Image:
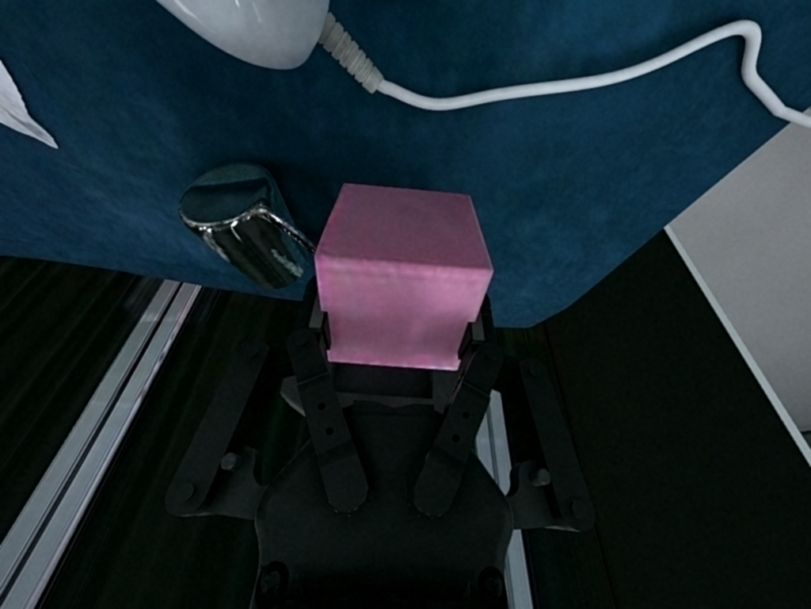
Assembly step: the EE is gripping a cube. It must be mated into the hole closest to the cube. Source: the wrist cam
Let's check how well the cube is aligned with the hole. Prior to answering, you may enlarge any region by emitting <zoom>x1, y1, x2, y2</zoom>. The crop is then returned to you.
<zoom>250, 200, 520, 470</zoom>
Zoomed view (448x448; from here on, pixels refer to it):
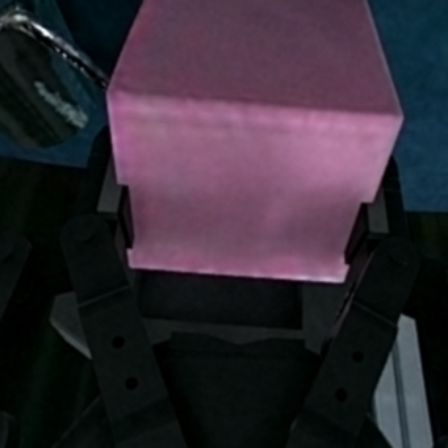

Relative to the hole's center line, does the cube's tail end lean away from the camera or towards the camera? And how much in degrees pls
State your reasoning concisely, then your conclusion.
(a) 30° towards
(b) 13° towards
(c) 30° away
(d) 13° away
If it were straight, the cube would be seen about 30° from end-on
It's seen about 43° from end-on
Its tail end leans 43 - 30 = 13° away from the camera, so its leading end points towards the camera
Answer: d

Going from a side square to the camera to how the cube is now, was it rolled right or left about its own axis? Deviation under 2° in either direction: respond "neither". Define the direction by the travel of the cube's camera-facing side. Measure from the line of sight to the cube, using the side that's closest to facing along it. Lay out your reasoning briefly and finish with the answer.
Across its leading end, its midline runs from (147, 192) to (333, 206)
Square to the camera, that would run from (147, 189) to (334, 209)
So it's rolled about 3° right
Answer: Right

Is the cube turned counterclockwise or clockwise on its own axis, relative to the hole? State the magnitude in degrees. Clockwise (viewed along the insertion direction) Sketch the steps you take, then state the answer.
Across its leading end, its midline runs from (147, 192) to (333, 206)
Matched to the hole, that would run from (147, 191) to (333, 207)
So it's rolled about 1° counterclockwise
Answer: 1° counterclockwise

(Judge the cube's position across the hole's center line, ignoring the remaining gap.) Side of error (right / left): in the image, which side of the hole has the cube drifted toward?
Right

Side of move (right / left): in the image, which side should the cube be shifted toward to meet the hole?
Left

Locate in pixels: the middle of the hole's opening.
(223, 245)

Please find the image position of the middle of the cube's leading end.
(241, 199)

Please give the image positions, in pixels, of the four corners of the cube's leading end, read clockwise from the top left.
(161, 133), (326, 147), (344, 283), (128, 269)

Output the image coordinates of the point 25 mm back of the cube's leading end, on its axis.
(247, 149)

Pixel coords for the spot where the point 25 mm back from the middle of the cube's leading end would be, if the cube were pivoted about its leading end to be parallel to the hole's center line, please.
(246, 161)

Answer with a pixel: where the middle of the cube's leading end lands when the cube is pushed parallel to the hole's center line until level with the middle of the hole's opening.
(235, 245)
